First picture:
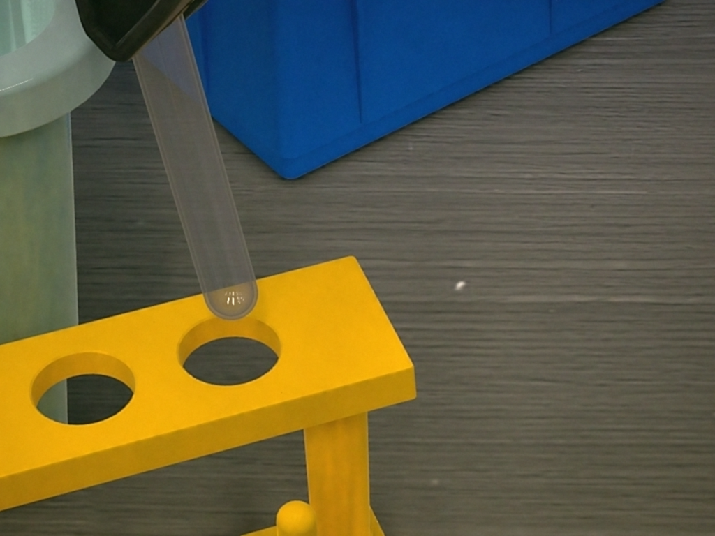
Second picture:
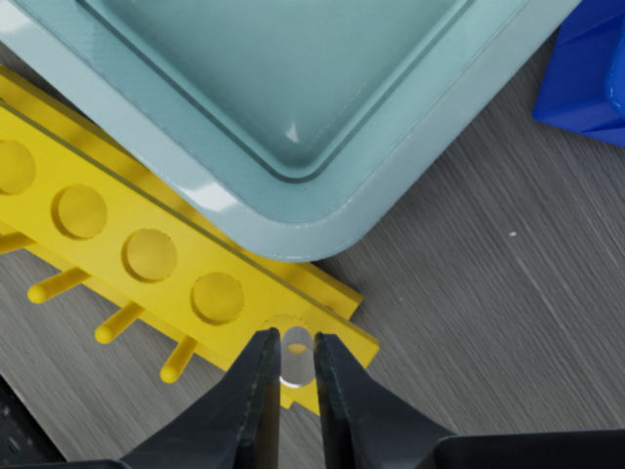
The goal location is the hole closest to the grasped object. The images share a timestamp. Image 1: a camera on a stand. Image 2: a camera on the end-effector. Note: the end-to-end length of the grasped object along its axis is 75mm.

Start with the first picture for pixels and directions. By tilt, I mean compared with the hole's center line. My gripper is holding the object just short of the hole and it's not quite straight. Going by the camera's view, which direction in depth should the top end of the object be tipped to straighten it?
Toward the camera
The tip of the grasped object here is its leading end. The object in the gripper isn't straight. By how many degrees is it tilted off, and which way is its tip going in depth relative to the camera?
9°, tip toward the camera
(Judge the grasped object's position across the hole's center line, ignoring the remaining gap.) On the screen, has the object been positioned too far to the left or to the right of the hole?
It has been positioned too far to the right.
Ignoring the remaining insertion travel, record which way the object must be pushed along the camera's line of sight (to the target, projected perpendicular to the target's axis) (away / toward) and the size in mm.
Toward, 5 mm
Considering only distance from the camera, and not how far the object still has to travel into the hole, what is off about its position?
It is too far from the camera
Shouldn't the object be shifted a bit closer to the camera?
Yes
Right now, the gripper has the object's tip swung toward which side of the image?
Right
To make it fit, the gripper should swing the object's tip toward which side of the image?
Left
